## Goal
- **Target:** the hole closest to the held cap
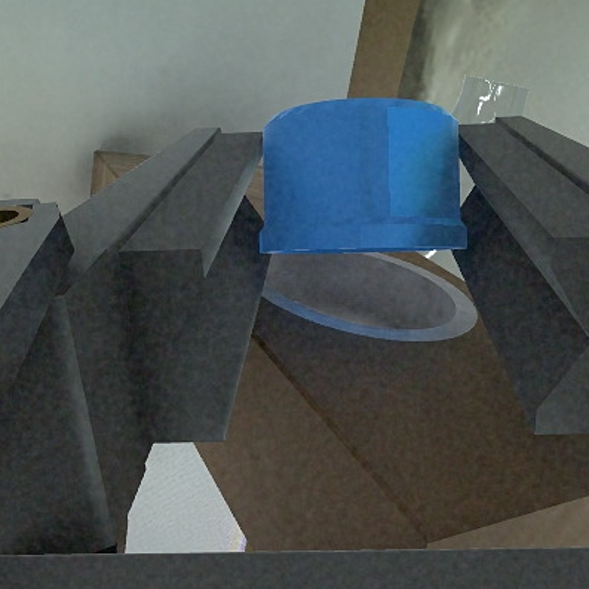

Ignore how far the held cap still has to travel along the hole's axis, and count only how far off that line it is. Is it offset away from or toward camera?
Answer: Toward
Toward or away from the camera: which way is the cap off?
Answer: Toward the camera
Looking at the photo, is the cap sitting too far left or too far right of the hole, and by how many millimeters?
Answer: Too far left, 0.6 mm
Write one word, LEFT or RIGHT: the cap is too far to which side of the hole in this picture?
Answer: LEFT
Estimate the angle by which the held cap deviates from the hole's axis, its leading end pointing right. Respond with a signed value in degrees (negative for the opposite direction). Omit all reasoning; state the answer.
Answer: 15
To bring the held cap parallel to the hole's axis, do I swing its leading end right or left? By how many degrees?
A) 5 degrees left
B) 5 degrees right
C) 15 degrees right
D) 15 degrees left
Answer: D
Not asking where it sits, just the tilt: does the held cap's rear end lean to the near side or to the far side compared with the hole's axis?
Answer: far side
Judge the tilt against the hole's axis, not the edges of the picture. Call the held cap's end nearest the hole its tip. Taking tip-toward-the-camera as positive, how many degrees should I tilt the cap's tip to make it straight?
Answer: -18 degrees
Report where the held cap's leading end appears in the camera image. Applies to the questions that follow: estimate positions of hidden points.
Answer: x=362, y=250
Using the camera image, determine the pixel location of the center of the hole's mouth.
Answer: x=358, y=283
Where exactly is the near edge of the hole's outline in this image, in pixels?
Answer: x=349, y=321
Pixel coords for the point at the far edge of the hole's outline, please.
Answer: x=364, y=254
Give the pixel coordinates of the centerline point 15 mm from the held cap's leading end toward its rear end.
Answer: x=360, y=157
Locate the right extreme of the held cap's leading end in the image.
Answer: x=466, y=248
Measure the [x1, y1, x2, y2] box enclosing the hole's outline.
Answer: [259, 247, 456, 329]
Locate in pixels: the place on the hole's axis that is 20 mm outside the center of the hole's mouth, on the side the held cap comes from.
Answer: x=383, y=180
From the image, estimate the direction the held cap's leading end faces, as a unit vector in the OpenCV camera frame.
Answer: [0.02, 1.00, -0.01]
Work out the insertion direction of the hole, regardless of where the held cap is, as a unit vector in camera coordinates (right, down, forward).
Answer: [-0.20, 0.93, 0.32]
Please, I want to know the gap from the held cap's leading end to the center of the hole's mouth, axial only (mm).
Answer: 11.0 mm
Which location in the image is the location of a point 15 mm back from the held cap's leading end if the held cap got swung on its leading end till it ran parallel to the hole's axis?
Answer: x=384, y=159
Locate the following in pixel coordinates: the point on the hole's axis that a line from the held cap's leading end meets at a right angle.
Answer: x=371, y=228
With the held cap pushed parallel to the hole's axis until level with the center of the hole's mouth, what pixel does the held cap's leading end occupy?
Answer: x=347, y=312
